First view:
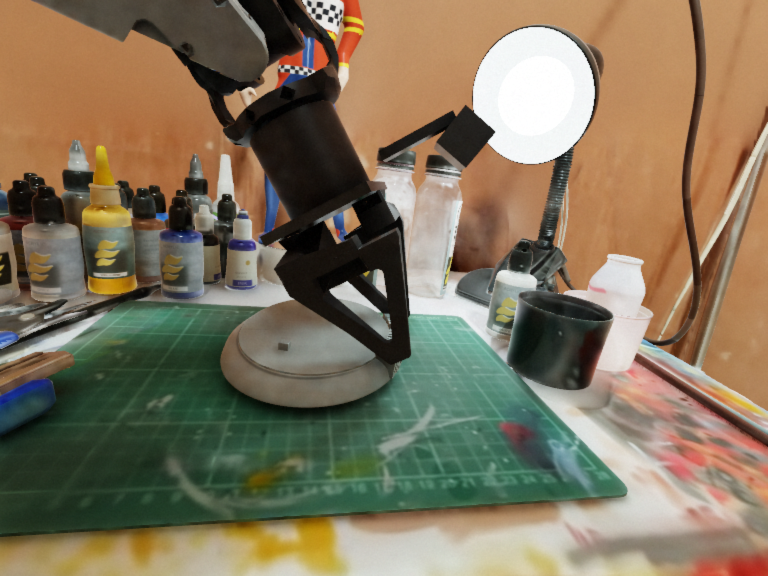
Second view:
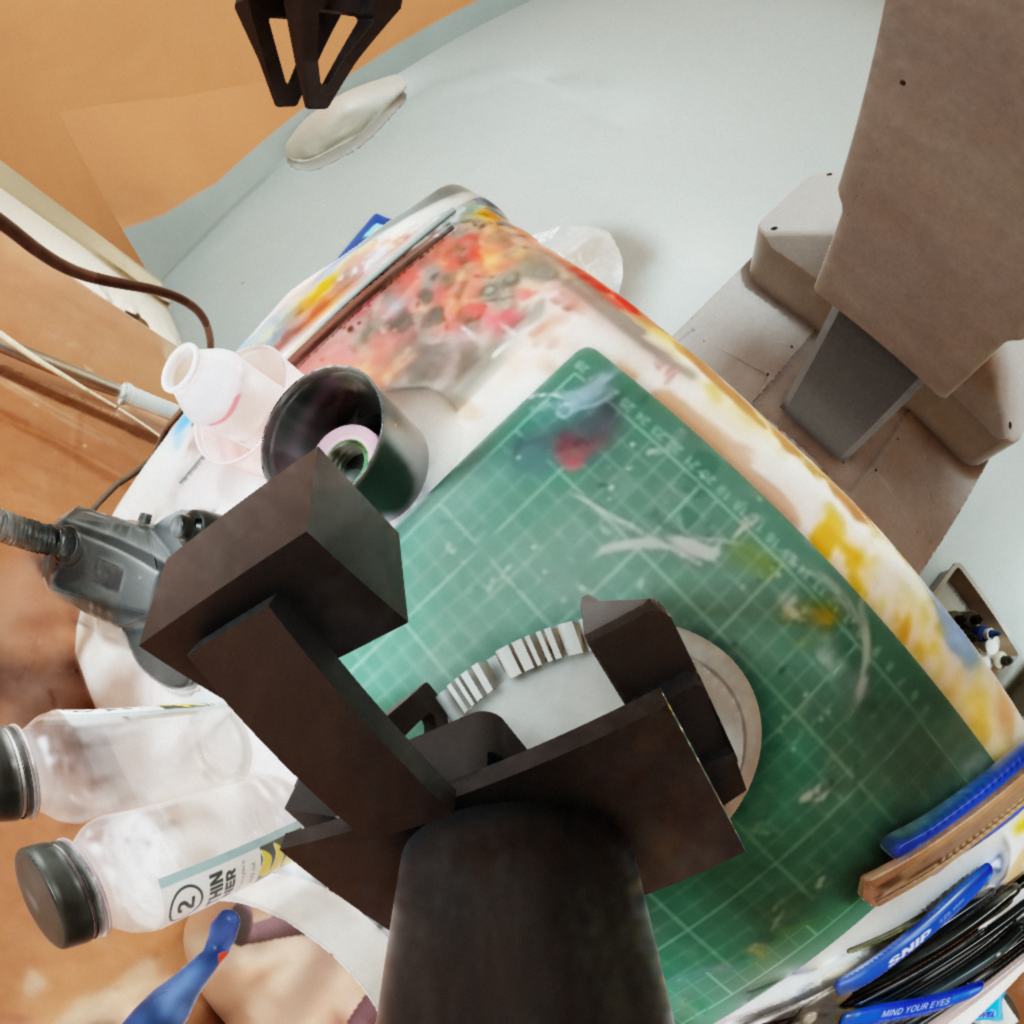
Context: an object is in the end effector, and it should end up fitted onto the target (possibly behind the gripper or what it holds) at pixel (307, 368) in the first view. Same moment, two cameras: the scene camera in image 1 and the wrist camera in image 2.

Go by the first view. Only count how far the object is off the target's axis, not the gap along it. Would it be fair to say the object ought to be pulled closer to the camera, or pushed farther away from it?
pulled
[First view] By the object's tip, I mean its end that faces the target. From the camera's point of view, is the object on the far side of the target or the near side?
The far side
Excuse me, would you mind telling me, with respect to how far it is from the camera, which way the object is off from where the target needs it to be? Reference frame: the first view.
Too far from the camera
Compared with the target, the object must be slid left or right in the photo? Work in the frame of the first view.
Left
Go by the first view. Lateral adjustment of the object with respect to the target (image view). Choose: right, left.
Left
